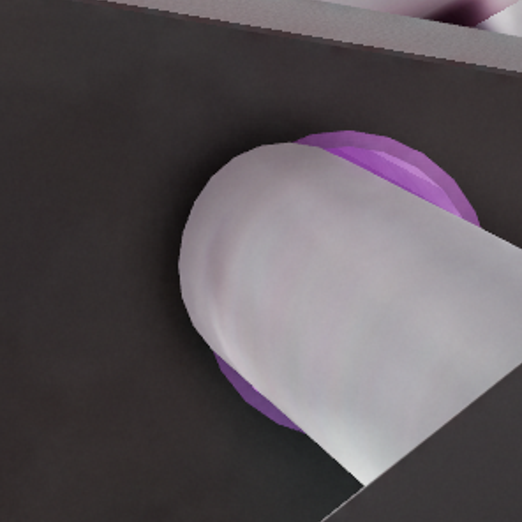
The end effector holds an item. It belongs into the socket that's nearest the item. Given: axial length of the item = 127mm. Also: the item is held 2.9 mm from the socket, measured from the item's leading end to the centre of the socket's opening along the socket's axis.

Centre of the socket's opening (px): x=351, y=289
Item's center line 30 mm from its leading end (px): x=446, y=368
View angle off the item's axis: 26°
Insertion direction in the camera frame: [-0.30, -0.29, 0.91]
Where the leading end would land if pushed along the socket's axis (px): x=274, y=250
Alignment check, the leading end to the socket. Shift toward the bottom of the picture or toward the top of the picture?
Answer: Down
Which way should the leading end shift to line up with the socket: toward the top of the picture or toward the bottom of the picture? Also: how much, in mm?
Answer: Down, 4.1 mm
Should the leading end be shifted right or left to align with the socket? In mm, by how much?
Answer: Right, 7.0 mm
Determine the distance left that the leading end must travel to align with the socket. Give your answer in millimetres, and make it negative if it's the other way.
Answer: -7.0
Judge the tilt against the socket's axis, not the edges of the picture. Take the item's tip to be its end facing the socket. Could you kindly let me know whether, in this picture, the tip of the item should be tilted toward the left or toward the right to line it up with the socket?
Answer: The tip should be tilted toward the right.
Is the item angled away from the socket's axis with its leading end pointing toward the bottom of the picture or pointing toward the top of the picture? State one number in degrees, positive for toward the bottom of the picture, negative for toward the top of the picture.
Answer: -1
